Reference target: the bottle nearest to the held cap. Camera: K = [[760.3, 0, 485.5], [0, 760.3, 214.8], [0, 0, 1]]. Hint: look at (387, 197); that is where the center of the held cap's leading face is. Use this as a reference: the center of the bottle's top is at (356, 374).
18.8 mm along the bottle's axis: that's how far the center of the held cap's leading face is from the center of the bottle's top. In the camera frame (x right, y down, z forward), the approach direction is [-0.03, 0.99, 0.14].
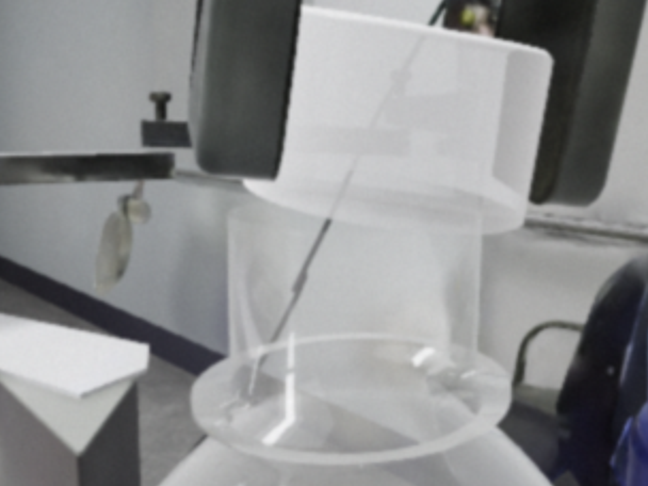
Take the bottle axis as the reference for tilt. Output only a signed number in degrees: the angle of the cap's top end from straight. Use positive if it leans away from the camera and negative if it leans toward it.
-4
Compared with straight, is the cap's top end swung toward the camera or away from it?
The top end is swung toward the camera.
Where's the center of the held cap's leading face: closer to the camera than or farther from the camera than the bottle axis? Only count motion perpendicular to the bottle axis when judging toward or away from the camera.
farther
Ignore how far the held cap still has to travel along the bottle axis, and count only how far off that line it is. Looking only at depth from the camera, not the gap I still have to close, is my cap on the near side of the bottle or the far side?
It's on the far side.
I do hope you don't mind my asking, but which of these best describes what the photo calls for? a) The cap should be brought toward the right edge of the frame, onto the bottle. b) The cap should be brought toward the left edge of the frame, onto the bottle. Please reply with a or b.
b
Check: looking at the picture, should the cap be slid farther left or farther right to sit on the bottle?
Farther left
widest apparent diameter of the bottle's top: 321 px
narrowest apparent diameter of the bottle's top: 113 px
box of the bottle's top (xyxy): [190, 329, 512, 442]
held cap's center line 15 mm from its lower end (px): (408, 55)
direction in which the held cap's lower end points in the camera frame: [-0.17, 0.97, 0.19]
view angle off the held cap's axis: 79°
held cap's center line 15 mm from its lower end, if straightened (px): (389, 54)
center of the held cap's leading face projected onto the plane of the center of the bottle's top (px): (385, 365)
